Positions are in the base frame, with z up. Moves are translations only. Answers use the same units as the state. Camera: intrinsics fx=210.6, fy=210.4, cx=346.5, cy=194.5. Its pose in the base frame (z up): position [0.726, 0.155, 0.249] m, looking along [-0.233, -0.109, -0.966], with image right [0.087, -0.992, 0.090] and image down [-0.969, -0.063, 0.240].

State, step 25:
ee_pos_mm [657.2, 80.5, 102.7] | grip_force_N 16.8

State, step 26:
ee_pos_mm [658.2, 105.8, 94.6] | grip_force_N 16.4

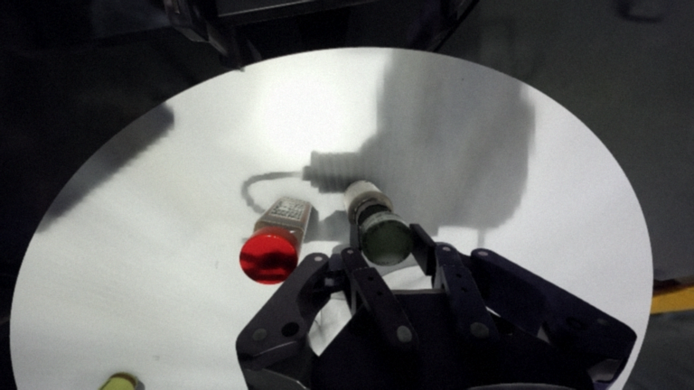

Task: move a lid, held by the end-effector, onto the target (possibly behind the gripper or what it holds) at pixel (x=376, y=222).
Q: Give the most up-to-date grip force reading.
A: 16.4 N
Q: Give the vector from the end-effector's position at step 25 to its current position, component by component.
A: [1.0, 25.3, -8.1]
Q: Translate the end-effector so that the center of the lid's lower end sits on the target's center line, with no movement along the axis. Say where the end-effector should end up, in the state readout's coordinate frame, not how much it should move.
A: [660.0, 107.4, 94.6]
